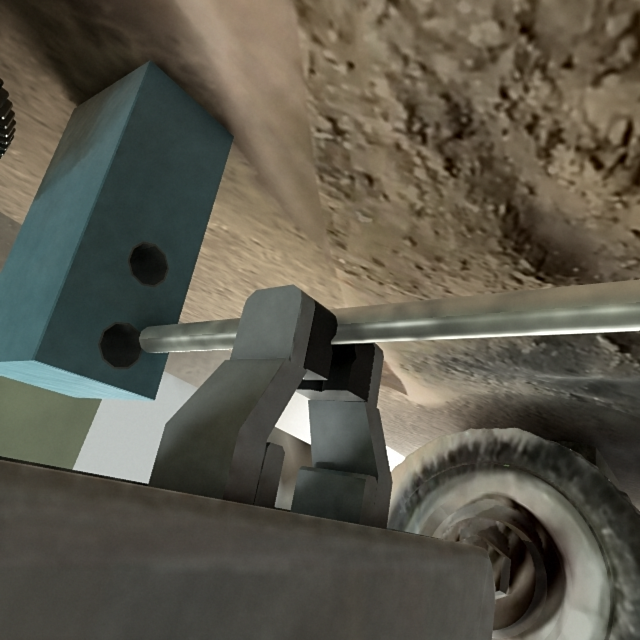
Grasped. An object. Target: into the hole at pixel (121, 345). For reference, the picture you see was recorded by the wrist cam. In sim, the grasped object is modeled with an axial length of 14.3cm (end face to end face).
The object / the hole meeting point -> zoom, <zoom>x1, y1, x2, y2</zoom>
<zoom>70, 270, 220, 420</zoom>
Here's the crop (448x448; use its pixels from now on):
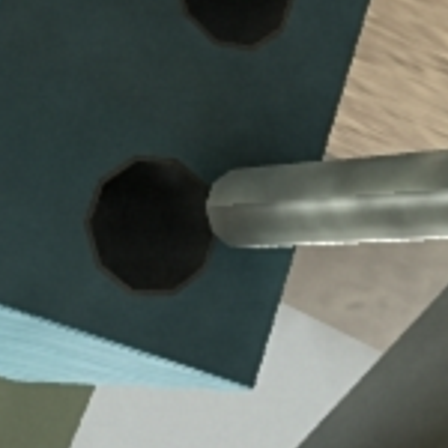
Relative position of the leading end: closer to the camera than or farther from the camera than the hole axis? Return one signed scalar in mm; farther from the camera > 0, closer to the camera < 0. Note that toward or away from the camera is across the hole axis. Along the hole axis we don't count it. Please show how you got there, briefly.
Leading end at (241, 208), hole at (154, 226)
Gap along the axis ≈ 0.6 mm
Pushed straight in, it lands at (237, 208)
Its miss has a component of 84.2 px farther from the camera
Scale that way ≈ 8.17 px/mm
Offset = 84.2 / 8.17 = 10.3 mm
So: 10.3
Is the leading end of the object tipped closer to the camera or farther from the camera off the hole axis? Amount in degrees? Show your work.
Leading end at (241, 208)
20 mm back along its center line: (358, 200)
If it were straight, that would be at (355, 199)
The difference has a component of 2.9 px farther from the camera
At about 7.79 px/mm, that's 2.9 / 7.79 = 0.4 mm
Its back end leans asin(0.4 / 20) = 1° that way, so its leading end points closer to the camera
So: closer, 1 deg
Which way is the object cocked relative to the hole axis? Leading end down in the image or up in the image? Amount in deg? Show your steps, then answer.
Leading end at (241, 208)
20 mm back along its center line: (358, 200)
If it were straight, that would be at (355, 199)
The difference has a component of 0.6 px down in the image
At about 9.62 px/mm, that's 0.6 / 9.62 = 0.1 mm
Its back end leans asin(0.1 / 20) = 0° that way
So: 0 deg
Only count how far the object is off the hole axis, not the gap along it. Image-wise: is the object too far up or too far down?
Too far up
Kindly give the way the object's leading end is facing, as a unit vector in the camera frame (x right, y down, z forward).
[-0.81, 0.07, 0.59]
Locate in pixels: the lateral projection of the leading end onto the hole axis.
(157, 225)
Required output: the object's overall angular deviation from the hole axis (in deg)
1 deg
